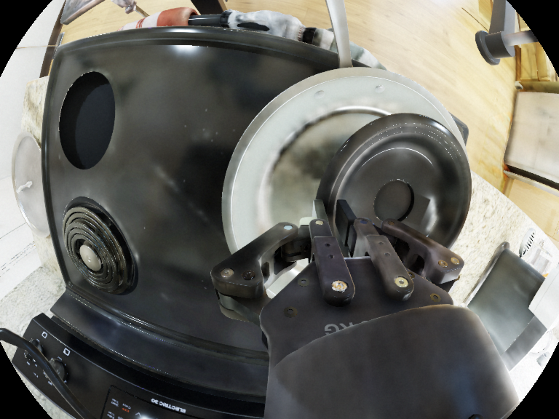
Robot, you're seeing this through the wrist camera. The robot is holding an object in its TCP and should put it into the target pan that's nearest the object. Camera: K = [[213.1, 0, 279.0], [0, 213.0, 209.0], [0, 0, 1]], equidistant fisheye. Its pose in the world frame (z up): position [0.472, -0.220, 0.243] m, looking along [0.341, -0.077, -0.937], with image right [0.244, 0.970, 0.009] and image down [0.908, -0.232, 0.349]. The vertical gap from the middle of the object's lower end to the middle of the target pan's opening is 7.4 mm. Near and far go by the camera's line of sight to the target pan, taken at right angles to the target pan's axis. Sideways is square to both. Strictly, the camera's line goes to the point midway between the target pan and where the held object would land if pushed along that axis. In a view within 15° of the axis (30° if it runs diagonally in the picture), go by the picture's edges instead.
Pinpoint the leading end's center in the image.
[392, 201]
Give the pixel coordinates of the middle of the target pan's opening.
[372, 214]
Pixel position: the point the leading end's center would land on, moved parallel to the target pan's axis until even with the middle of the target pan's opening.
[389, 199]
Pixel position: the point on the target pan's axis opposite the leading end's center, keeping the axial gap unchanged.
[375, 216]
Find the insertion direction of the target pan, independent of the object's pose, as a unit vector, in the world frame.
[0.00, 0.00, -1.00]
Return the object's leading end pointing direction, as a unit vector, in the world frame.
[-0.02, 0.00, -1.00]
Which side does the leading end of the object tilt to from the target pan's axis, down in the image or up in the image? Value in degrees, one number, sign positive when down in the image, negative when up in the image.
-1
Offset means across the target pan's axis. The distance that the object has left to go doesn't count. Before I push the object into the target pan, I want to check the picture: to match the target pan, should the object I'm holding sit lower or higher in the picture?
lower
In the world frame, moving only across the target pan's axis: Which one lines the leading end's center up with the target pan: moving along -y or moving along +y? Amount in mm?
-y, 22 mm
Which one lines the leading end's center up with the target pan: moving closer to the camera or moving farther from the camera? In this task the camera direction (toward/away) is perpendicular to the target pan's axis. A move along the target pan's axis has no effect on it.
Closer
